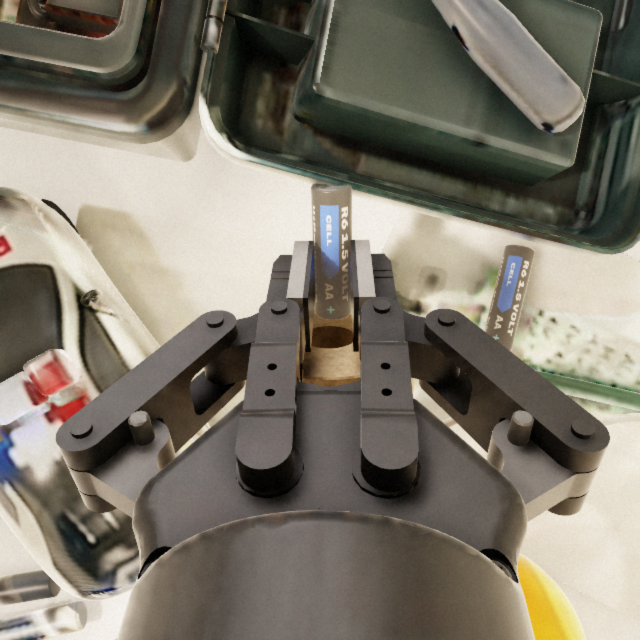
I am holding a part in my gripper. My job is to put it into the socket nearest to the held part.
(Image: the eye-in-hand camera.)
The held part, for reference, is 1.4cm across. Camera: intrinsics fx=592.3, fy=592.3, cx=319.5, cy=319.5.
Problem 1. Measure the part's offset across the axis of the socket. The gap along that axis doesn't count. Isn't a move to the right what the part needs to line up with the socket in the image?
No
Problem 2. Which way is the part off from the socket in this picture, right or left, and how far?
Right, 1.7 mm
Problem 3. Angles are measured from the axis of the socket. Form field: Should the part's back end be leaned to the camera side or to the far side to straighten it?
The back end should be leaned 4° to the far side.
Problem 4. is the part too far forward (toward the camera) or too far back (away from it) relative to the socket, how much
too far back, 8.0 mm
